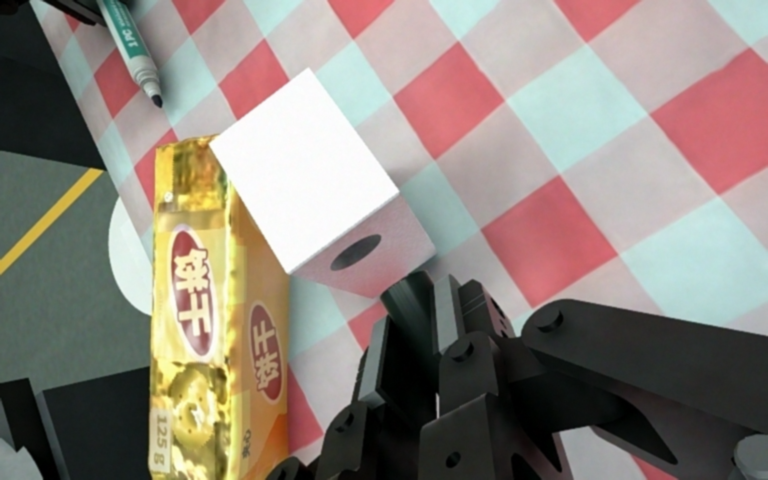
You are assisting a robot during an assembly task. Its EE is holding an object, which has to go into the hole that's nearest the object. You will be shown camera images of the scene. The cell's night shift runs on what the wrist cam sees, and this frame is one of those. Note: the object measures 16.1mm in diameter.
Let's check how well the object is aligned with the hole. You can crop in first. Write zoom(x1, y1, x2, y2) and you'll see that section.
zoom(260, 130, 500, 370)
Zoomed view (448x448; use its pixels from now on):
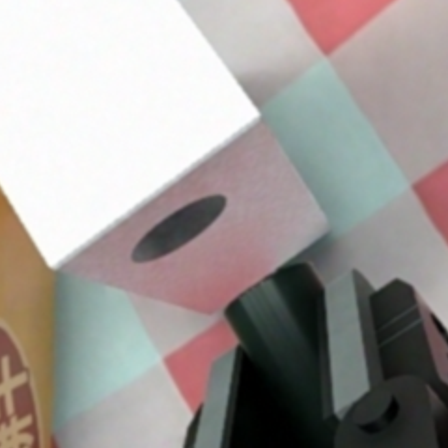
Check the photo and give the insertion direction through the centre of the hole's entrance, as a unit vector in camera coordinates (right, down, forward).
[-0.55, -0.79, 0.28]
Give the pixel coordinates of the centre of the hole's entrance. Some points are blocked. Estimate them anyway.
[179, 229]
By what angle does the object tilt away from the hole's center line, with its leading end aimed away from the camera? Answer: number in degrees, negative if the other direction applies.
-1
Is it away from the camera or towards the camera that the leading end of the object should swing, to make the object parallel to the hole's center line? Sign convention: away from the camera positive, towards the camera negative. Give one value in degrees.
1
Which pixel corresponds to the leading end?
[266, 287]
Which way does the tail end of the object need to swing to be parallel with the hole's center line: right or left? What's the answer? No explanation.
right
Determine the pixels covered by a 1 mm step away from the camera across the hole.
1.7
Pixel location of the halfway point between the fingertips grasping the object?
[322, 380]
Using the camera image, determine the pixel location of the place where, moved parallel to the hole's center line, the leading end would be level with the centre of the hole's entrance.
[205, 199]
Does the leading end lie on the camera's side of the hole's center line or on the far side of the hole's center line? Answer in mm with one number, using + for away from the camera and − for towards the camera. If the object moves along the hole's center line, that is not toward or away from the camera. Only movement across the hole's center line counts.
-6.0
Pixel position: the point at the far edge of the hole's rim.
[189, 241]
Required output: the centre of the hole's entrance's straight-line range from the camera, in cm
14.9 cm
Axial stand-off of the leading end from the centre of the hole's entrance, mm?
17.7 mm
